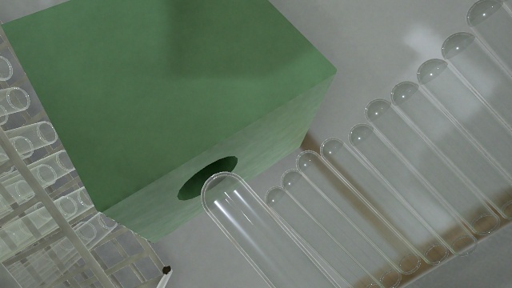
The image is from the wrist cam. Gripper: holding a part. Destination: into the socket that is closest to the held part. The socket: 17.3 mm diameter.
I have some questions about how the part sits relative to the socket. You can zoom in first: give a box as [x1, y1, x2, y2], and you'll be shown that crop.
[130, 78, 340, 288]
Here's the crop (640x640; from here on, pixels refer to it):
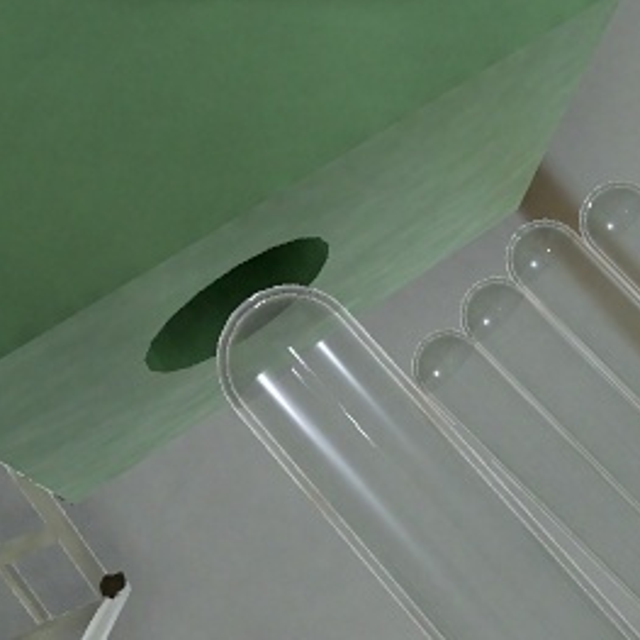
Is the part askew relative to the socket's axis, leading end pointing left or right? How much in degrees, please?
left, 7 deg
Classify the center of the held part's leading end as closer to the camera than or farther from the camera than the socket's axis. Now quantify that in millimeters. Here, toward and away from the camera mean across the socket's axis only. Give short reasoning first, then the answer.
Leading end at (243, 304), socket at (241, 306)
Gap along the axis ≈ 0.8 mm
Pushed straight in, it lands at (237, 296)
Its miss has a component of 9.9 px closer to the camera
Scale that way ≈ 3.92 px/mm
Offset = 9.9 / 3.92 = 2.5 mm
Answer: closer, 2.5 mm
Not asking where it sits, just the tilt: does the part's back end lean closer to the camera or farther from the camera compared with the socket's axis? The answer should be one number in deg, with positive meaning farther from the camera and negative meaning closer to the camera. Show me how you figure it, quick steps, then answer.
If it were straight, the part would be seen about 72° from end-on
It's seen about 79° from end-on
Its back end leans 79 - 72 = 7° farther from the camera, so its leading end points closer to the camera
Answer: 7
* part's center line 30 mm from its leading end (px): (510, 608)
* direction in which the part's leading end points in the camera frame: [-0.68, -0.72, 0.18]
